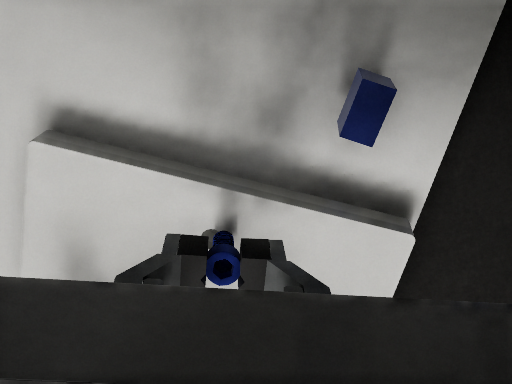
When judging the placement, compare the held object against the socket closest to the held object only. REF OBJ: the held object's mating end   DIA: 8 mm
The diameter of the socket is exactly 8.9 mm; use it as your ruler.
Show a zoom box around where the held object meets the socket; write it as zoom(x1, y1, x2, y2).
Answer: zoom(160, 200, 270, 310)
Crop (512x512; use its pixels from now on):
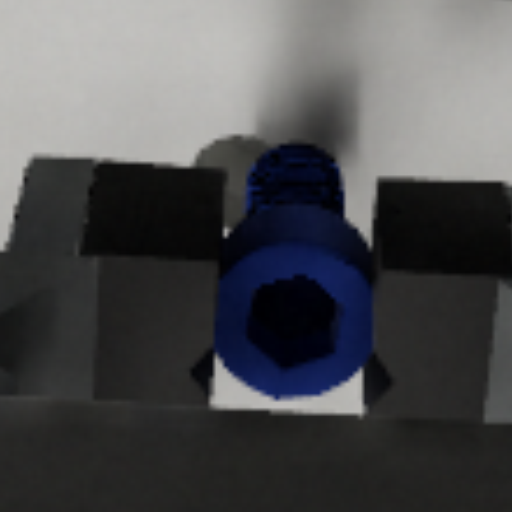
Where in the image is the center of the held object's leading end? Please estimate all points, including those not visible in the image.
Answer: (295, 185)
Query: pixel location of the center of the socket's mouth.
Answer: (242, 184)
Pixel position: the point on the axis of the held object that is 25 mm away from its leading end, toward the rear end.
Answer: (294, 303)
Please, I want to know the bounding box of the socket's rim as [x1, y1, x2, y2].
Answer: [189, 136, 295, 231]
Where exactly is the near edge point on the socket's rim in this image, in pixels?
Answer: (256, 139)
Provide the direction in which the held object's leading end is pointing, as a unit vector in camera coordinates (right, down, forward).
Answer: [-0.05, -0.26, 0.96]
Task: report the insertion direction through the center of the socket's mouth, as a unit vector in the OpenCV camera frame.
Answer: [0.09, -0.41, 0.91]
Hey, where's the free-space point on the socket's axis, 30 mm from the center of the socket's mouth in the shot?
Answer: (176, 382)
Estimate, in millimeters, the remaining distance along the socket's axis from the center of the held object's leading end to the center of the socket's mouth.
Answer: 2.5 mm
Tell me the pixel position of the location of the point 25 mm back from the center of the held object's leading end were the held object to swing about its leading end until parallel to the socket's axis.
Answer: (246, 349)
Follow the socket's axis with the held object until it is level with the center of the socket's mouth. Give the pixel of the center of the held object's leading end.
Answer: (299, 171)
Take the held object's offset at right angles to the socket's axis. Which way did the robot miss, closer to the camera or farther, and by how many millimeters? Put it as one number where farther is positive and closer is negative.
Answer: -2.8 mm
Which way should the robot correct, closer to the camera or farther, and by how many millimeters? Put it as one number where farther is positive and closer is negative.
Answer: +2.8 mm
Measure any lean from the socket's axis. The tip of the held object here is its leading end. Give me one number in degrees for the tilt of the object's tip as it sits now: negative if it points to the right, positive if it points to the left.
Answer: +5.3°
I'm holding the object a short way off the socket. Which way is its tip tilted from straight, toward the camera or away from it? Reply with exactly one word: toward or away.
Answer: away
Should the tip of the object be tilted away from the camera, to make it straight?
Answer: No
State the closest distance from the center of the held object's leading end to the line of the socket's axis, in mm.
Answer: 5.1 mm
